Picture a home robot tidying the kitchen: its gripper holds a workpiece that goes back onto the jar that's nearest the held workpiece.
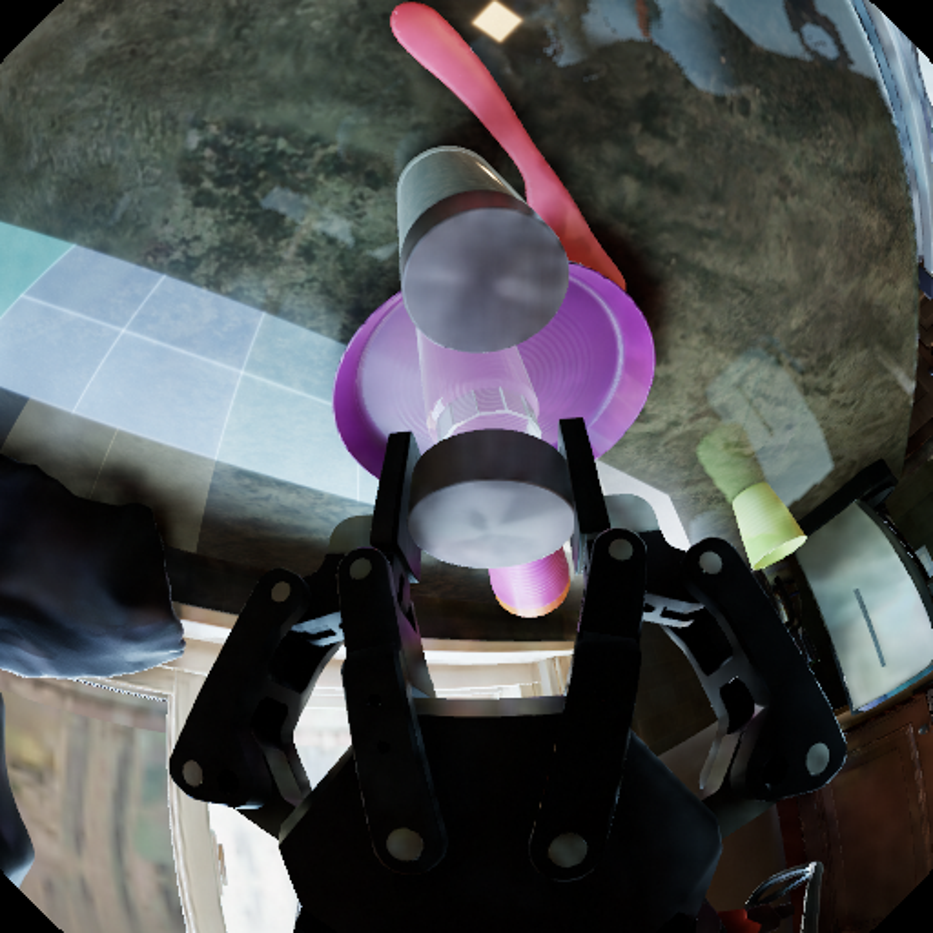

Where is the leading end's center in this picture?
[490, 484]
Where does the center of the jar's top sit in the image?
[490, 447]
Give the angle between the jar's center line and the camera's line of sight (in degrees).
51
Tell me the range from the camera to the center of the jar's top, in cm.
14.9 cm
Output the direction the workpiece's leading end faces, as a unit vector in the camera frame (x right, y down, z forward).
[0.01, -0.76, 0.64]
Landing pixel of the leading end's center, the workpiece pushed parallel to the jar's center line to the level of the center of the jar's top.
[473, 408]
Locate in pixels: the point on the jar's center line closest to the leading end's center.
[507, 518]
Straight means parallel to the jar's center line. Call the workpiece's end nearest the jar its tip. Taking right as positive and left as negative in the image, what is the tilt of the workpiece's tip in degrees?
8°
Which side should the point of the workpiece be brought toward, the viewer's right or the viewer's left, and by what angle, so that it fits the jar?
The viewer's left, 8°
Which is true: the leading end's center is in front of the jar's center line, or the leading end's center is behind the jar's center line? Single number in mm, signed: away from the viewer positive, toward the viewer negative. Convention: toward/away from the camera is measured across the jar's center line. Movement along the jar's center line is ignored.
-21.1
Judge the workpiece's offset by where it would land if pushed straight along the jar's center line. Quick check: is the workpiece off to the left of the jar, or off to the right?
It's off to the left.
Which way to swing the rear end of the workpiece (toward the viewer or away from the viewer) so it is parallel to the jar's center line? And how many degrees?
4° away
